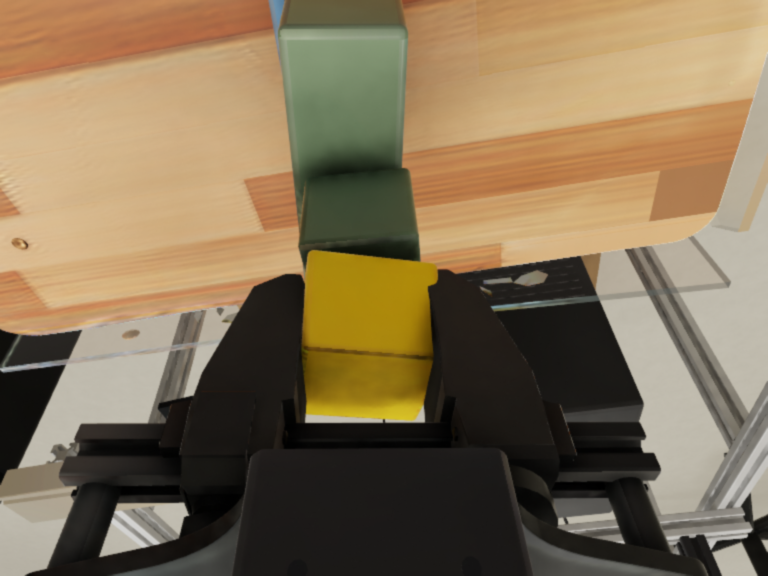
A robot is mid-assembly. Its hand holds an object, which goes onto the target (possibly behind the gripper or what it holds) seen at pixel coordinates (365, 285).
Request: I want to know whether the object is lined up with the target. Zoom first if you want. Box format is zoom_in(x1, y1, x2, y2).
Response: zoom_in(240, 190, 480, 430)
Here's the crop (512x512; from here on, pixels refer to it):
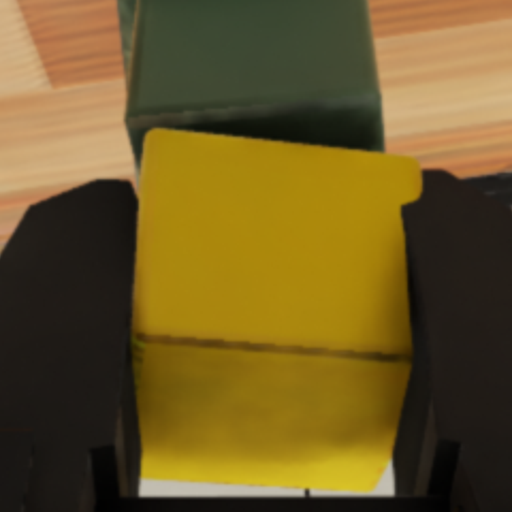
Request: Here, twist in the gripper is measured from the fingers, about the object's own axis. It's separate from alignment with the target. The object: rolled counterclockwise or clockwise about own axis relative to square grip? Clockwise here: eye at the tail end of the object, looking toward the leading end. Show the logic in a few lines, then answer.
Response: Across its leading end, its midline runs from (134, 209) to (390, 235)
Square in the fingers, that would run from (134, 221) to (393, 223)
So it's rolled about 8° clockwise
So: Clockwise
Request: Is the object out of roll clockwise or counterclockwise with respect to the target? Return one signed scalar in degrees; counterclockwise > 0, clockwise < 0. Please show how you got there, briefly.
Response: Across its leading end, its midline runs from (134, 209) to (390, 235)
Matched to the target, that would run from (137, 233) to (394, 211)
So it's rolled about 17° clockwise
So: -17
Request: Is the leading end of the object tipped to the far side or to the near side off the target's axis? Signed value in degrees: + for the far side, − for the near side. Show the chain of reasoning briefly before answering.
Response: Leading end at (265, 222)
20 mm back along its center line: (266, 372)
If it were straight, that would be at (266, 360)
The difference has a component of 12.9 px to the far side
At about 5.92 px/mm, that's 12.9 / 5.92 = 2.2 mm
Its tail end leans asin(2.2 / 20) = 6° that way, so its leading end points to the near side
So: -6
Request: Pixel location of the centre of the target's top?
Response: (267, 204)
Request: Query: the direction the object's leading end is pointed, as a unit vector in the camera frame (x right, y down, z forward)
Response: [-0.03, -0.78, 0.63]
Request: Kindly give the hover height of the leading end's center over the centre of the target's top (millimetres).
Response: 3.0 mm
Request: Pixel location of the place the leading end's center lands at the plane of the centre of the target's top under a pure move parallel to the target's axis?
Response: (264, 204)
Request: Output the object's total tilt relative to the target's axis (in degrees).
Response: 6°
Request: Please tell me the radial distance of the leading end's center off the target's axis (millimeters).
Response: 0.3 mm
